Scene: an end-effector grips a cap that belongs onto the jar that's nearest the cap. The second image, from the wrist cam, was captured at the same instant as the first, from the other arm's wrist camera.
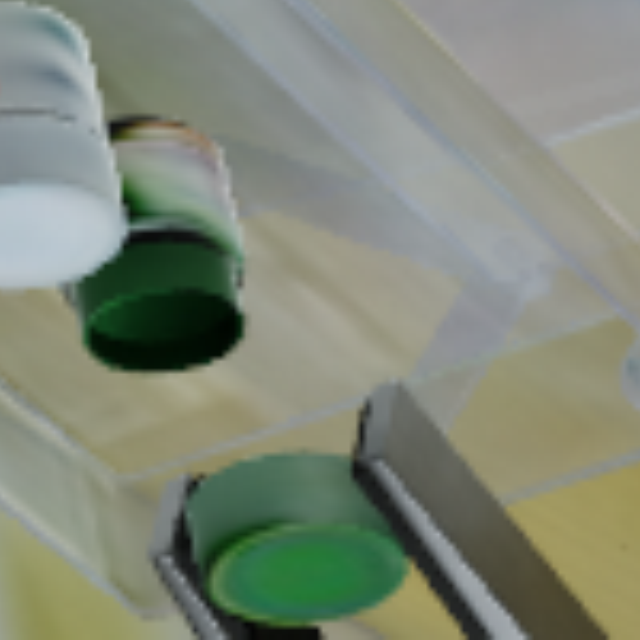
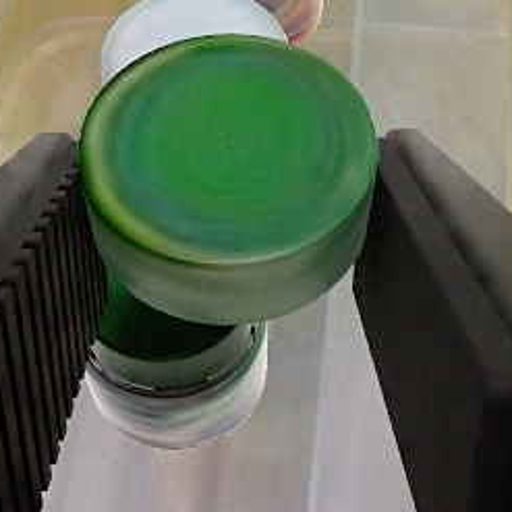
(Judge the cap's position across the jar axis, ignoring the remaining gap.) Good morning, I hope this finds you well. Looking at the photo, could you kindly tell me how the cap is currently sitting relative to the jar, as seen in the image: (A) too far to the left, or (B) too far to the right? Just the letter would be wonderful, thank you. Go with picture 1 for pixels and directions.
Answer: B
